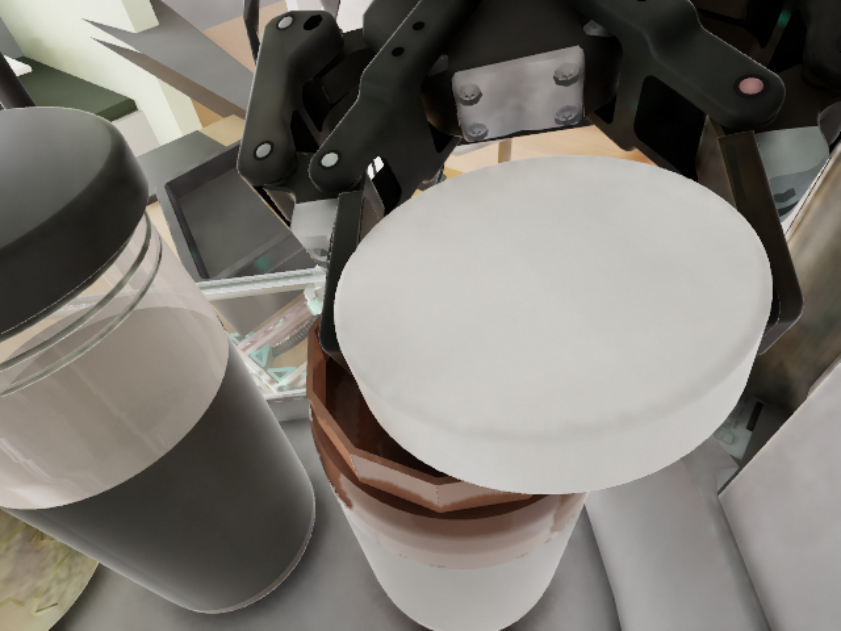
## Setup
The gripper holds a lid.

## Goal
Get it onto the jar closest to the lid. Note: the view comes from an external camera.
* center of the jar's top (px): [453, 337]
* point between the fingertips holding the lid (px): [540, 389]
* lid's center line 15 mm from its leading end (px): [527, 259]
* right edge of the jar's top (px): [611, 346]
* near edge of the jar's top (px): [436, 483]
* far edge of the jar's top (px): [464, 242]
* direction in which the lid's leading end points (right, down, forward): [0.23, 0.70, 0.68]
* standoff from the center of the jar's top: 9.0 mm
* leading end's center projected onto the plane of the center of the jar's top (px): [529, 346]
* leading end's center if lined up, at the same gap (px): [452, 309]
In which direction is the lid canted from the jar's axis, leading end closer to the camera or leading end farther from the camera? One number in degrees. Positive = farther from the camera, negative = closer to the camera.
-1.8
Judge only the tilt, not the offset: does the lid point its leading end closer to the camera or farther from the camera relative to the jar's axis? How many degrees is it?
closer, 1.8°
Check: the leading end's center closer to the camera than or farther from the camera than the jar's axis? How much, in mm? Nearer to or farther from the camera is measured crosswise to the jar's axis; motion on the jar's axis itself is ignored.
closer, 1.1 mm
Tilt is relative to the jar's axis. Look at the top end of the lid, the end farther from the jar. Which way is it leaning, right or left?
Left
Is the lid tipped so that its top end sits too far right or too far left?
left
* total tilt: 9.2°
